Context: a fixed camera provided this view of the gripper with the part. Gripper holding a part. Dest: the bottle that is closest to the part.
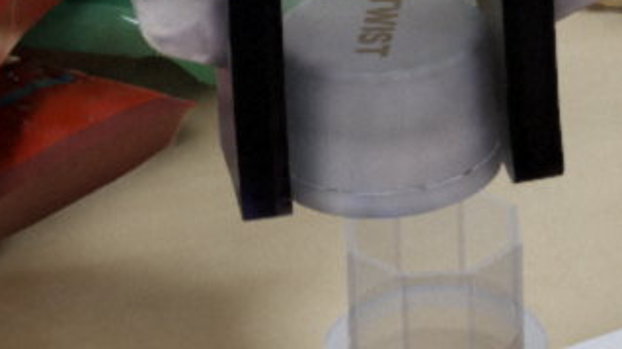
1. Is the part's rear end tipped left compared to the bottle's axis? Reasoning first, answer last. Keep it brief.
Leading end at (388, 163)
20 mm back along its center line: (378, 35)
If it were straight, that would be at (383, 39)
The difference has a component of 5.5 px left
At about 7.27 px/mm, that's 5.5 / 7.27 = 0.8 mm
Its rear end leans asin(0.8 / 20) = 2° that way, so its leading end points right
=> yes
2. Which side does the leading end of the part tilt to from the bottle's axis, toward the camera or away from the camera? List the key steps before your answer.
If it were straight, the part would be seen about 58° from end-on
It's seen about 62° from end-on
Its rear end leans 62 - 58 = 4° away from the camera, so its leading end points toward the camera
=> toward
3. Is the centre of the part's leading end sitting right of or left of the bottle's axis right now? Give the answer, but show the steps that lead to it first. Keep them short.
Leading end at (388, 163), bottle at (432, 227)
Gap along the axis ≈ 13.8 mm
Pushed straight on, it lands at (391, 246)
Its miss has a component of 41.7 px left
Scale that way ≈ 7.05 px/mm
Offset = 41.7 / 7.05 = 5.9 mm
=> left
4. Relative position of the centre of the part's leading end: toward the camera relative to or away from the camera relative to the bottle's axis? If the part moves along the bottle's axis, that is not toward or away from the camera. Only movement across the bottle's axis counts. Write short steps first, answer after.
Leading end at (388, 163), bottle at (432, 227)
Gap along the axis ≈ 13.8 mm
Pushed straight on, it lands at (391, 246)
Its miss has a component of 17.5 px toward the camera
Scale that way ≈ 3.79 px/mm
Offset = 17.5 / 3.79 = 4.6 mm
=> toward
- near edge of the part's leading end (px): (389, 219)
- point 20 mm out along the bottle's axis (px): (428, 107)
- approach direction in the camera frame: [0.05, 0.86, 0.50]
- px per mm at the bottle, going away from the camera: 3.8
